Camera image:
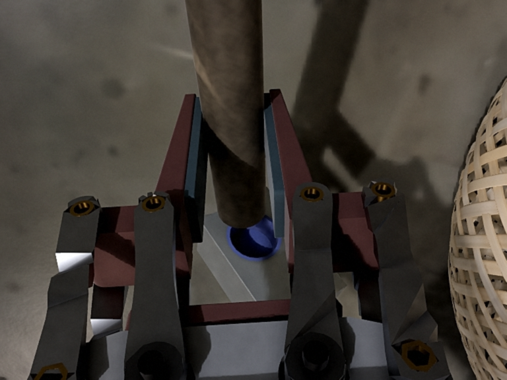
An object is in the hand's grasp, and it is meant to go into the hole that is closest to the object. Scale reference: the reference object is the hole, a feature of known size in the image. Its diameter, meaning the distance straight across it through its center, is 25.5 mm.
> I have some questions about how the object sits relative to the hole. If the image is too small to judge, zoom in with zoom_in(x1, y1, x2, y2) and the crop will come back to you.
zoom_in(140, 20, 390, 270)
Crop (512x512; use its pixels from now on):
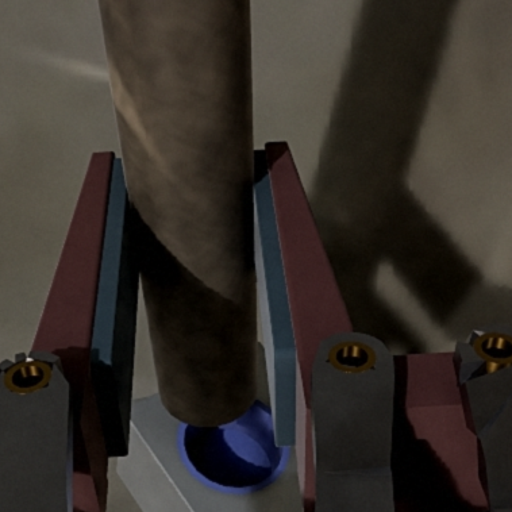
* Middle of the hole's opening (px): (233, 441)
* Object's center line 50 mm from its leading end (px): (195, 241)
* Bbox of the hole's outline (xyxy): [184, 399, 282, 487]
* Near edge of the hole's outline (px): (222, 485)
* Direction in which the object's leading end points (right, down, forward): [0.03, 0.62, 0.79]
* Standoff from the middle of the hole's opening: 17.9 mm
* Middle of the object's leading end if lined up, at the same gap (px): (244, 405)
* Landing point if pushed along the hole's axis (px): (200, 426)

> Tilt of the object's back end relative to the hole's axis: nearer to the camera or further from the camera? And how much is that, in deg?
Further, 1°

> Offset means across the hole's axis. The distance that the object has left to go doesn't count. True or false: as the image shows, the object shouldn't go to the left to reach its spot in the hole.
True

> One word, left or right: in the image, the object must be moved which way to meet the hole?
right

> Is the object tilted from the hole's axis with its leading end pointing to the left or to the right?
Right

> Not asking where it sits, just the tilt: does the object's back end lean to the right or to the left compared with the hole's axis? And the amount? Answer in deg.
Left, 10°

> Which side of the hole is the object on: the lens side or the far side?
the far side
